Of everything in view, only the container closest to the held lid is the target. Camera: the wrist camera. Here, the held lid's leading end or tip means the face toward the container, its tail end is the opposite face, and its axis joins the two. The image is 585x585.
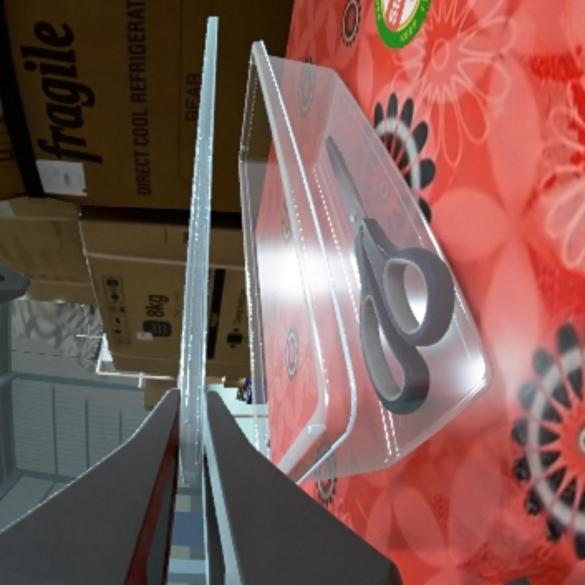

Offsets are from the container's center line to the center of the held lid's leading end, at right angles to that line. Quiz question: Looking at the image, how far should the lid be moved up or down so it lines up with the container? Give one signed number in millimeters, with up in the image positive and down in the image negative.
-5.4 mm
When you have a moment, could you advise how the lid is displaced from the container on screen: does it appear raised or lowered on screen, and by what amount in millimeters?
Raised, 5.4 mm
